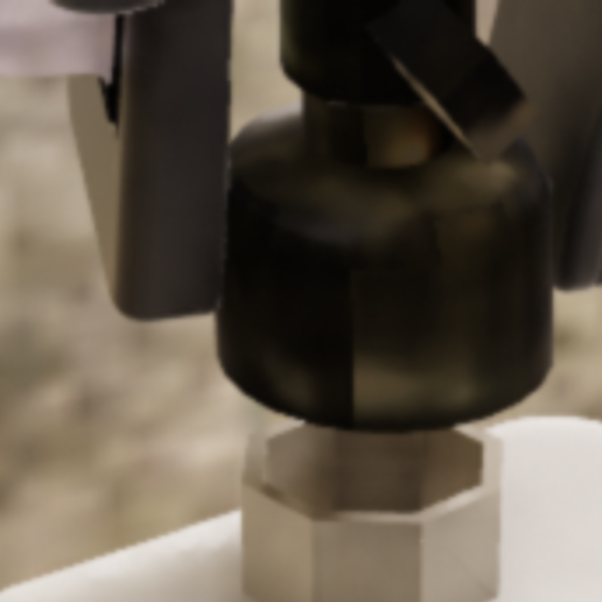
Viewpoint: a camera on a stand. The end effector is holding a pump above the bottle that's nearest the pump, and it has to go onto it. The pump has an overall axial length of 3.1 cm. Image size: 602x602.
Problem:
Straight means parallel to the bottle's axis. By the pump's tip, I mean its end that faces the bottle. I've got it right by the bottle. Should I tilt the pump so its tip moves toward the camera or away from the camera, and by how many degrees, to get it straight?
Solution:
Tip away from the camera, 2°
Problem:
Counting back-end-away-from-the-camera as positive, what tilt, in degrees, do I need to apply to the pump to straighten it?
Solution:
-2 degrees
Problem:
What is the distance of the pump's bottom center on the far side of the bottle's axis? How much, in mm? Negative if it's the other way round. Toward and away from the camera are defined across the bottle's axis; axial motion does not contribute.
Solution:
-1.7
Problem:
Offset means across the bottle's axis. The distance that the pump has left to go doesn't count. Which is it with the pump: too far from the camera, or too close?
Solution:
Too close to the camera, 1.7 mm.
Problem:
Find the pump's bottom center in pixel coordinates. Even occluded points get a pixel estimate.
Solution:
[383, 357]
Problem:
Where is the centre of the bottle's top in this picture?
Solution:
[373, 461]
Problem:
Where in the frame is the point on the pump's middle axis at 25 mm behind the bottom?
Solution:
[379, 22]
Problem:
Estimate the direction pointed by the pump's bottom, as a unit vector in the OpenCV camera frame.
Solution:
[0.04, 0.87, 0.48]
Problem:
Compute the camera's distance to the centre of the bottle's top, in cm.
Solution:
35.8 cm
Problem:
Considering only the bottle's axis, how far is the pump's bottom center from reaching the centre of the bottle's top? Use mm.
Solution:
9.2 mm
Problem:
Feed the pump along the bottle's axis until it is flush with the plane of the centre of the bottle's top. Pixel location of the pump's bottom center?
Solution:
[383, 472]
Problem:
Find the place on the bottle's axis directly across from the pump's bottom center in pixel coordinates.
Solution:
[374, 346]
